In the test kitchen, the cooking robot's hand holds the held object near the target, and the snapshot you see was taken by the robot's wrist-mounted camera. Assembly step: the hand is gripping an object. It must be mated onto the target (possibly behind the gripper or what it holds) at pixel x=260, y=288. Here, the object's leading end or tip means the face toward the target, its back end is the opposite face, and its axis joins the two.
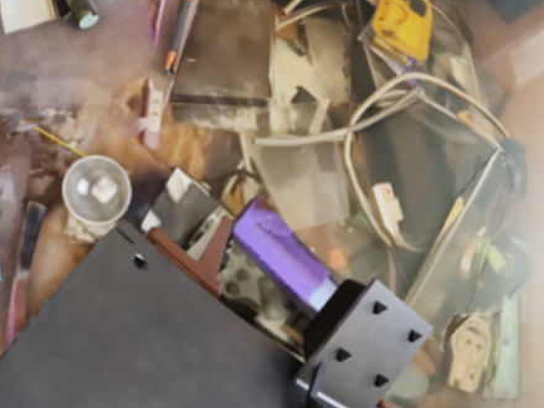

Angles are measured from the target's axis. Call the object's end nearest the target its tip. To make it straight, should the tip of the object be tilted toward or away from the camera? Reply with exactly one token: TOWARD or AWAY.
AWAY
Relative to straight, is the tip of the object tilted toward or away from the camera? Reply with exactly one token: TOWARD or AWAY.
TOWARD
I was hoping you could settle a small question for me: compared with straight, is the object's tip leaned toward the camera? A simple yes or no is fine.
Yes
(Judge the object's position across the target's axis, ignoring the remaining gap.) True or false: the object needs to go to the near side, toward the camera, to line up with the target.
True
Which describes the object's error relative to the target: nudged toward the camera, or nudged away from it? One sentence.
It's nudged away from the camera.
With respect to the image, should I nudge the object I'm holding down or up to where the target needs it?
down
